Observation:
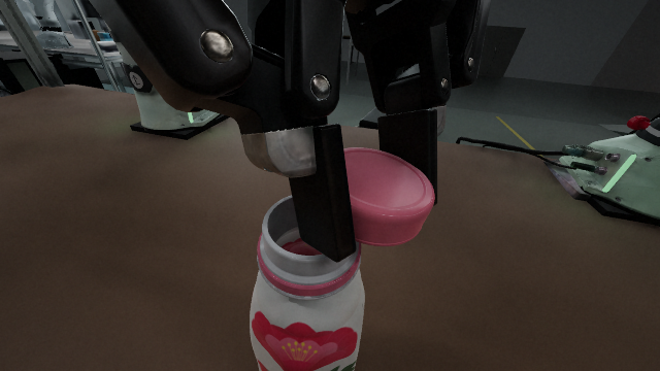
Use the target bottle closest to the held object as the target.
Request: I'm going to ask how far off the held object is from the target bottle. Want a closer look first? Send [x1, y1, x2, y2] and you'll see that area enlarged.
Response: [160, 1, 530, 371]
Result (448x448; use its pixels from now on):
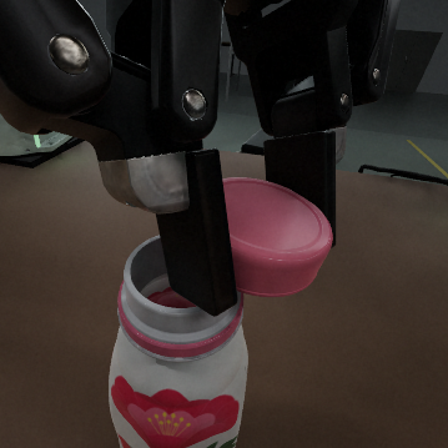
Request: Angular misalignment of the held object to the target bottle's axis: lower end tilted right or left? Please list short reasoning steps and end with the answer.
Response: Lower end at (251, 242)
10 mm back along its center line: (260, 216)
If it were straight, that would be at (257, 215)
The difference has a component of 3.4 px right
At about 3.56 px/mm, that's 3.4 / 3.56 = 1.0 mm
Its tail end leans asin(1.0 / 10) = 6° that way, so its lower end points left
Final answer: left
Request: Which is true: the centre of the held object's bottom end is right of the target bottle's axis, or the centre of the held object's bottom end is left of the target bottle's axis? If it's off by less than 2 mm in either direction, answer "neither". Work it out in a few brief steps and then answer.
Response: Lower end at (251, 242), target bottle at (182, 265)
Gap along the axis ≈ 6.5 mm
Pushed straight on, it lands at (248, 258)
Its miss has a component of 64.8 px right
Scale that way ≈ 3.22 px/mm
Offset = 64.8 / 3.22 = 20.1 mm
Final answer: right
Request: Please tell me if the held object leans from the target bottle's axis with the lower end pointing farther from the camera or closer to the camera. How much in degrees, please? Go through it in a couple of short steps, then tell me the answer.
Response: If it were straight, the held object would be seen about 52° from end-on
It's seen about 51° from end-on
Its tail end leans 52 - 51 = 1° closer to the camera, so its lower end points farther from the camera
Final answer: 1° farther
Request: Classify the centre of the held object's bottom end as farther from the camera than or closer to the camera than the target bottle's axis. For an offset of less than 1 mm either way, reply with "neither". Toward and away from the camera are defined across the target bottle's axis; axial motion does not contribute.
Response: farther
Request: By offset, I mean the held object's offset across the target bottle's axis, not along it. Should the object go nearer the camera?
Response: Yes
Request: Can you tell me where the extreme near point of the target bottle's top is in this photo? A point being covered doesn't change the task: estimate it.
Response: (170, 314)
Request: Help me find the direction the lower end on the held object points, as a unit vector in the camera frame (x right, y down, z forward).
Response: [-0.15, 0.78, 0.60]
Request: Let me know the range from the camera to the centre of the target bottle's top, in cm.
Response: 8.3 cm
